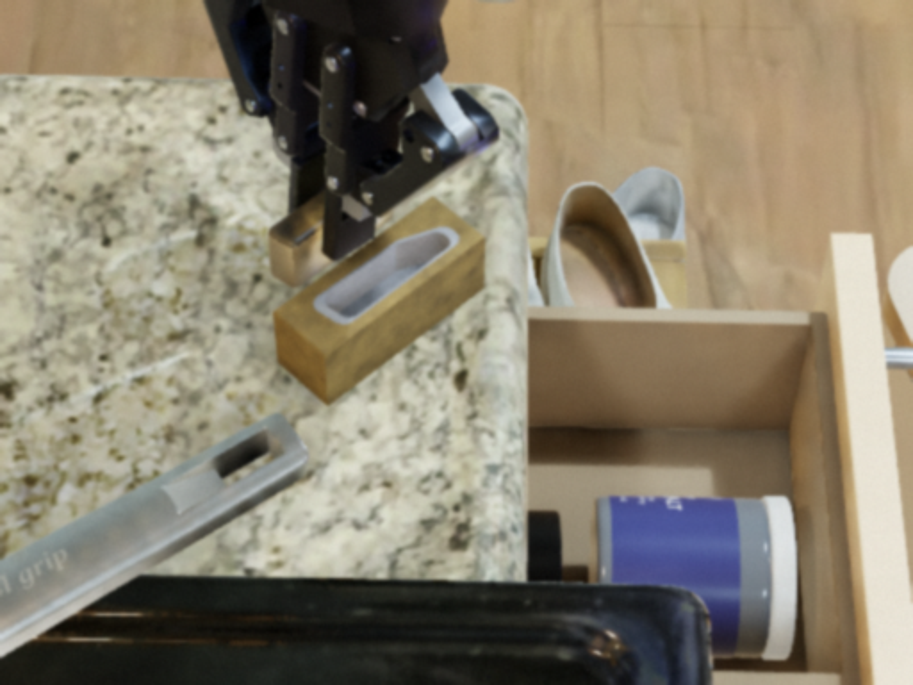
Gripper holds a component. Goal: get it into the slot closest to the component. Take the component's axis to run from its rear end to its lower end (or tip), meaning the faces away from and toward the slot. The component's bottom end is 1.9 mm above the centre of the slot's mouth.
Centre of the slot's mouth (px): [387, 270]
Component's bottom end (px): [332, 245]
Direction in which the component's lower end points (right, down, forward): [0.00, 0.59, 0.80]
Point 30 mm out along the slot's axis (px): [385, 219]
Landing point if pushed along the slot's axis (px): [332, 248]
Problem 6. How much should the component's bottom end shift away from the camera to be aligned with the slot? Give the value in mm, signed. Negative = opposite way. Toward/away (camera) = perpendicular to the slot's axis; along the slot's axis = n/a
-11.8
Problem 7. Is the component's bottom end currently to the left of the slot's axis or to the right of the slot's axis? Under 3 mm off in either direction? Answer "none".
Left
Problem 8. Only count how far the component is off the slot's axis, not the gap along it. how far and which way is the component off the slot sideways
20.2 mm left
